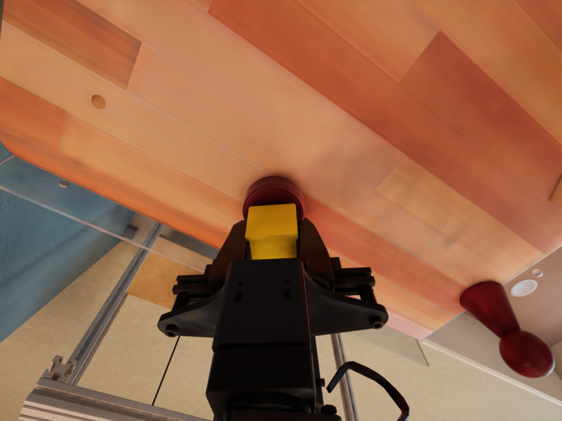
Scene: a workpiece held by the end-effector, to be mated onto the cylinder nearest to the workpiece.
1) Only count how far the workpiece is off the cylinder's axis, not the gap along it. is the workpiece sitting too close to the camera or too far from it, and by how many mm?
too far from the camera, 3 mm
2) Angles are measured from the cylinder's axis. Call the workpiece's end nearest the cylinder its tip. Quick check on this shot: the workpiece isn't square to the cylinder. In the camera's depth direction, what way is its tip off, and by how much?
Toward the camera, 5°
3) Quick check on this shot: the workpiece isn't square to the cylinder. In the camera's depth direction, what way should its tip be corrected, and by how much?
Away from the camera, 5°
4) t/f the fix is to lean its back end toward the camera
true
